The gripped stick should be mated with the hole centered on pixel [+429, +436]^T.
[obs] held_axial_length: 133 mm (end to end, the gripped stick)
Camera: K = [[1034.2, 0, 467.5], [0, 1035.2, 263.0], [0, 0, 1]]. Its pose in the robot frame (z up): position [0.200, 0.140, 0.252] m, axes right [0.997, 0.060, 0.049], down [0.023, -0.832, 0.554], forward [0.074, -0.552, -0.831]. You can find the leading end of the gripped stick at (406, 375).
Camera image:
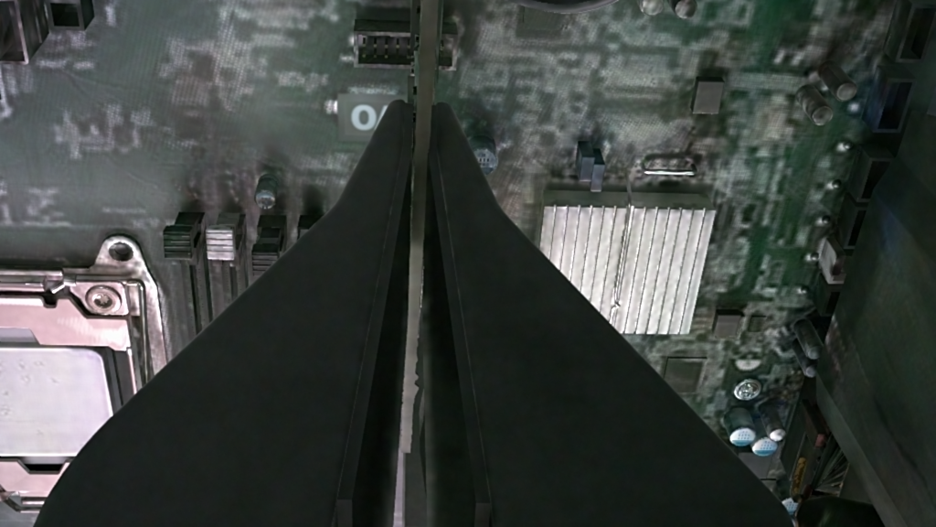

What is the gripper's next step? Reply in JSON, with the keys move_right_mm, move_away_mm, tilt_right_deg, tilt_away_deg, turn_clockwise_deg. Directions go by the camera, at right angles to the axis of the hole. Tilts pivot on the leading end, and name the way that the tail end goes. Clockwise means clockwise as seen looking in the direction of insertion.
{"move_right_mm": 4.8, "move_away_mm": 1.6, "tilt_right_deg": -1, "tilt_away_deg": 19, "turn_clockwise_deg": 0}
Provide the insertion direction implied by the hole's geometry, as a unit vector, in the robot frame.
[0.00, -1.00, 0.00]
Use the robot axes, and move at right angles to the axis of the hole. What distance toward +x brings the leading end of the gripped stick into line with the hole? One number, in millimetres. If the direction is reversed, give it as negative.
4.8
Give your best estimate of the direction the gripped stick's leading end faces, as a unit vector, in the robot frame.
[0.00, -0.94, -0.33]
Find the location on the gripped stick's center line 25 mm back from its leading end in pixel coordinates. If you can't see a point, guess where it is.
(410, 295)
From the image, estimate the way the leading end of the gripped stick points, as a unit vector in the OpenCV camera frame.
[-0.07, 0.60, 0.79]
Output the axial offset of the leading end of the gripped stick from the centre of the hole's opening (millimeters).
16.1
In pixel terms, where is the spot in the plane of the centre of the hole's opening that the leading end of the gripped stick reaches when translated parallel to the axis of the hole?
(404, 441)
